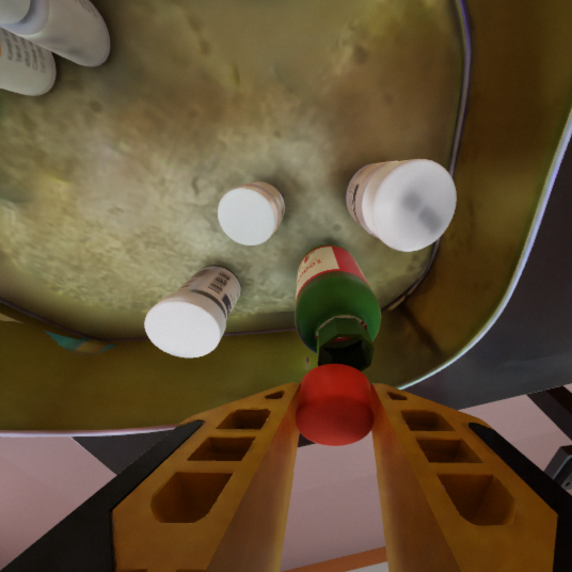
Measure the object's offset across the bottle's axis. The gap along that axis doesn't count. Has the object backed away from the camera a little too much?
Yes
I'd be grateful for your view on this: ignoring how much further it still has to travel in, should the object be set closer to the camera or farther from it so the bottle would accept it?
closer
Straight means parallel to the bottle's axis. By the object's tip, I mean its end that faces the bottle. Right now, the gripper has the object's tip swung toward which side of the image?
Right
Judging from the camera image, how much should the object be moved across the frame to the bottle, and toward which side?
6.1 mm toward the right
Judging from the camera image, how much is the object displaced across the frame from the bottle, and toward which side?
6.1 mm toward the left
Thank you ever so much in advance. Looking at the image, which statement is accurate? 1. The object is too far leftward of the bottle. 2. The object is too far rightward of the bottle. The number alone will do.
1
